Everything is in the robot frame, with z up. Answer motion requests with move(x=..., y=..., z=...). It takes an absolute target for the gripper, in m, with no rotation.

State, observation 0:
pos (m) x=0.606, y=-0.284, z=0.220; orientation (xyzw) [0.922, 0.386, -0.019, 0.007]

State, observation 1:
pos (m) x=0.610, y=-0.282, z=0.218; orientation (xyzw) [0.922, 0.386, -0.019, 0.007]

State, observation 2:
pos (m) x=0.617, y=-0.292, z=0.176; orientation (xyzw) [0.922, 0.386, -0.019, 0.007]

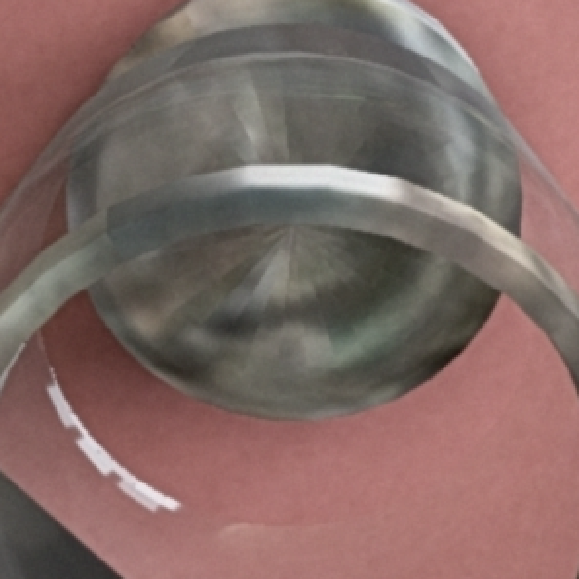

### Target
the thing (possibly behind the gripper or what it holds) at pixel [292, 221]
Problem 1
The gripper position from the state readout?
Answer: x=0.617, y=-0.292, z=0.176

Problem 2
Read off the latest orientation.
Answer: [0.922, 0.386, -0.019, 0.007]

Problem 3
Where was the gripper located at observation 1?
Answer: x=0.610, y=-0.282, z=0.218
